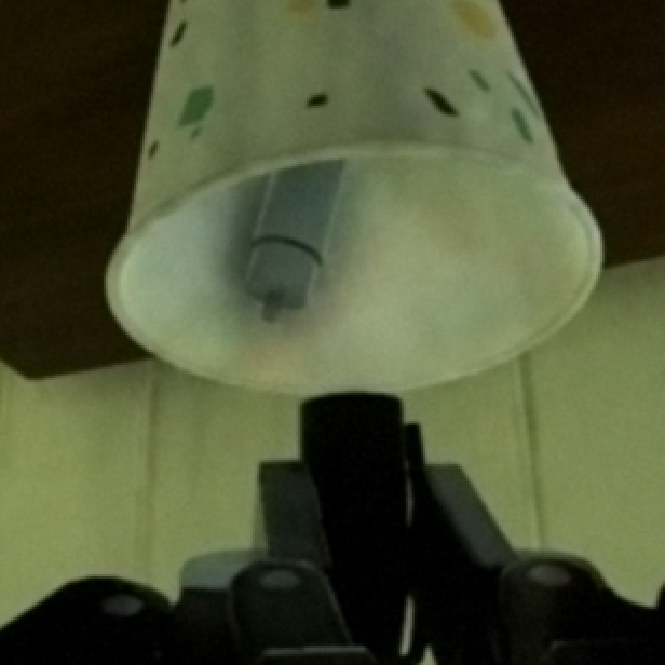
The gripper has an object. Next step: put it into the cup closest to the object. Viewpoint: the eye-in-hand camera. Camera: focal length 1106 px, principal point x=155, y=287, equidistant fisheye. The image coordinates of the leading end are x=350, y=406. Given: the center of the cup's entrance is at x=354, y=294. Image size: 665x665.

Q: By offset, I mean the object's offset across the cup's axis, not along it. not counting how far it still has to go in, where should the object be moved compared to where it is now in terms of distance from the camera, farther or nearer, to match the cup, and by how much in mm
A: farther, 9 mm

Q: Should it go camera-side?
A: No.
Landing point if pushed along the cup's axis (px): x=344, y=267
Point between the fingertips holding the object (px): x=357, y=524

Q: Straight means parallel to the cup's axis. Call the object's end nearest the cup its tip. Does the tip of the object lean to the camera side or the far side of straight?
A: It leans to the camera side, by 8°.

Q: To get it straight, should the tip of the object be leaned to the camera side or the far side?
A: Lean it 8° to the far side.
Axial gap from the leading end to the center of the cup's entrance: 26 mm
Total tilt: 8 degrees
